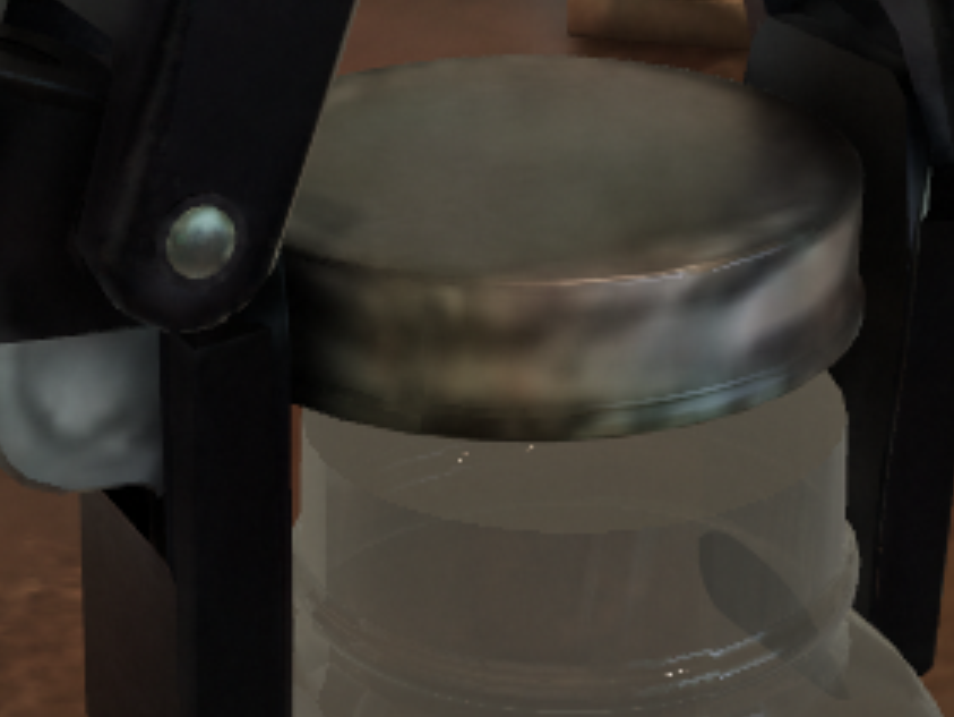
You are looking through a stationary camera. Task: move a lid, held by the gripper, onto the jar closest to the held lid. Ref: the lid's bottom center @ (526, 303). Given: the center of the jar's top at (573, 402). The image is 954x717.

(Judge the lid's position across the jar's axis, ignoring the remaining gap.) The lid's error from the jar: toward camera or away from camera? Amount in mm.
Away from camera, 5 mm.
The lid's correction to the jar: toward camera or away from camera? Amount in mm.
Toward camera, 5 mm.
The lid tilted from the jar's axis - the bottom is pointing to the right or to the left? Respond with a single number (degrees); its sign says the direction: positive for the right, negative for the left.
0
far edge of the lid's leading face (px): (529, 186)
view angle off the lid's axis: 67°
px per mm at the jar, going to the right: 15.0
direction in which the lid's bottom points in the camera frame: [0.01, 0.90, 0.44]
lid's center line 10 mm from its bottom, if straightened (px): (527, 164)
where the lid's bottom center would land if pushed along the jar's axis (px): (526, 371)
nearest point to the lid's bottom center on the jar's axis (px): (574, 334)
